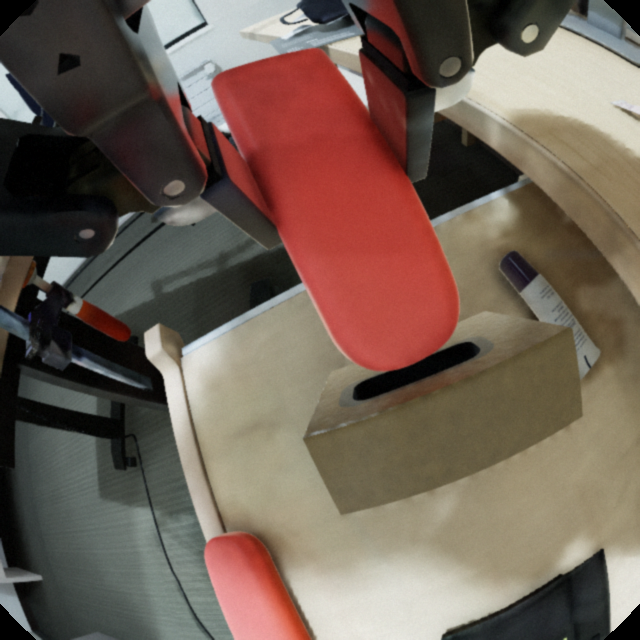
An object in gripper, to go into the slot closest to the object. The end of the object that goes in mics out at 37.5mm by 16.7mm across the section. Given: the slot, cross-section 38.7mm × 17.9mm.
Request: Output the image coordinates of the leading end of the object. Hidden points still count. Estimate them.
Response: [414, 358]
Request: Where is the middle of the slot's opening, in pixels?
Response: [416, 369]
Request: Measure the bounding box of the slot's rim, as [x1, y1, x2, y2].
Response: [352, 341, 479, 400]
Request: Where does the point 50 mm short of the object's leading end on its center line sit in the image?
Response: [338, 192]
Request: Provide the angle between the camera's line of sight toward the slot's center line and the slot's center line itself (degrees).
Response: 72.2 degrees
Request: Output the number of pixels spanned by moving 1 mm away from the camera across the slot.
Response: 1.1
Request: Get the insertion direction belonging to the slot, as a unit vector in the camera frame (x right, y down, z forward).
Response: [0.37, 0.93, 0.03]
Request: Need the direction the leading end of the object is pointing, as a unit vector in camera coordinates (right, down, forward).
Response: [0.40, 0.91, -0.03]
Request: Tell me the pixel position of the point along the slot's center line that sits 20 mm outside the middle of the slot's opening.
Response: [392, 303]
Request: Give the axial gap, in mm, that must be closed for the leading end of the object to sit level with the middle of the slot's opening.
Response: 4.5 mm
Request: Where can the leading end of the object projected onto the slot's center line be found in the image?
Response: [411, 355]
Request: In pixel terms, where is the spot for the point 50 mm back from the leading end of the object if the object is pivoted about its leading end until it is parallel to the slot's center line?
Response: [345, 186]
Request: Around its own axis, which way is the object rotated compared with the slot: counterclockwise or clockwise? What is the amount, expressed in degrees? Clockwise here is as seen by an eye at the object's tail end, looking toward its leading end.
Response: Counterclockwise, 14.7 degrees
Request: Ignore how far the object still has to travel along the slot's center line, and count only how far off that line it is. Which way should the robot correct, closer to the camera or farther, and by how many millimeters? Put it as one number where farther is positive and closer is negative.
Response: +3.5 mm
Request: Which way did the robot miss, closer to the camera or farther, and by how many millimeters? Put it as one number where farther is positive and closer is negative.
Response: -3.5 mm
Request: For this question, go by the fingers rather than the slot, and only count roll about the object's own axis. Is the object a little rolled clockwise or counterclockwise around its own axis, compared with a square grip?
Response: Counterclockwise
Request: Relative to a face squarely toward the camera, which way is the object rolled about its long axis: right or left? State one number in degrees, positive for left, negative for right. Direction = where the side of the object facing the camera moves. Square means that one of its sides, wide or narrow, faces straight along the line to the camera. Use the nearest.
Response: -18.9
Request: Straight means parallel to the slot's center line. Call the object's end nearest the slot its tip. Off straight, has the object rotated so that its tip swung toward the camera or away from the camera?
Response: Toward the camera
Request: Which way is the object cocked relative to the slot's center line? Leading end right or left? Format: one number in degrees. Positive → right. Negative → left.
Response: 2.8
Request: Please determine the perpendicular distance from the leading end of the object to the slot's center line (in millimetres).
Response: 3.6 mm
